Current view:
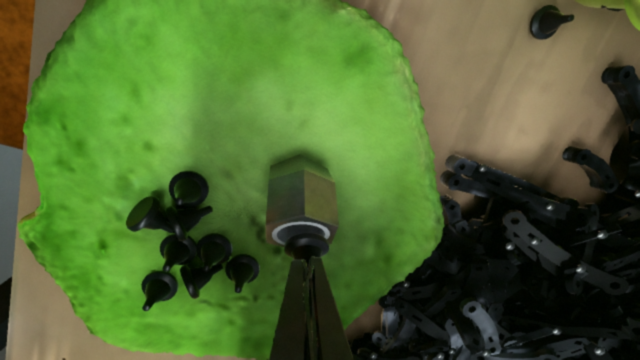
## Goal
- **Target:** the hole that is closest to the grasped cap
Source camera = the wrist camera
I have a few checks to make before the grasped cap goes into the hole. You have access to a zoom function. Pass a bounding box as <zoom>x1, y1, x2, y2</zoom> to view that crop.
<zoom>240, 170, 350, 280</zoom>
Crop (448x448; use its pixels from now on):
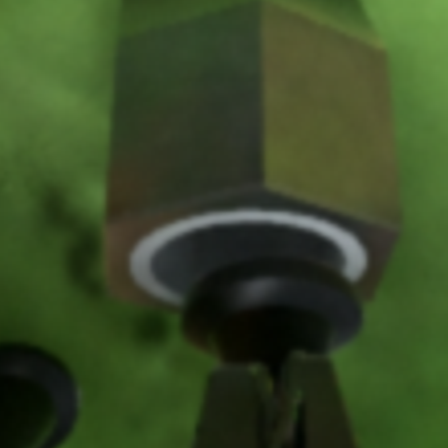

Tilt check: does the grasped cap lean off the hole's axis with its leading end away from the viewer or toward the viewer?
away

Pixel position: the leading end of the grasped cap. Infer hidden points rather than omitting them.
[271, 296]

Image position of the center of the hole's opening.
[248, 266]

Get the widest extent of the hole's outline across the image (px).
197

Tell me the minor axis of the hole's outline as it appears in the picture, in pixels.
85

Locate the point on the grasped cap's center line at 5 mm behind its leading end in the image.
[272, 349]

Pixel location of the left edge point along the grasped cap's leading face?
[180, 299]

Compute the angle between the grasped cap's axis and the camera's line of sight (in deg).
61

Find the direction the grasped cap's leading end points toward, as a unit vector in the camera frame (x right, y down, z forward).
[-0.05, -0.76, 0.65]

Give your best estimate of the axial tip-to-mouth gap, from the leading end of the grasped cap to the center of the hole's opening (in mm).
2.8

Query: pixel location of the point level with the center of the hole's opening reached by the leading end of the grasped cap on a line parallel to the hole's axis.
[270, 266]

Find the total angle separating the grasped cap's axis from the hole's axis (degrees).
5
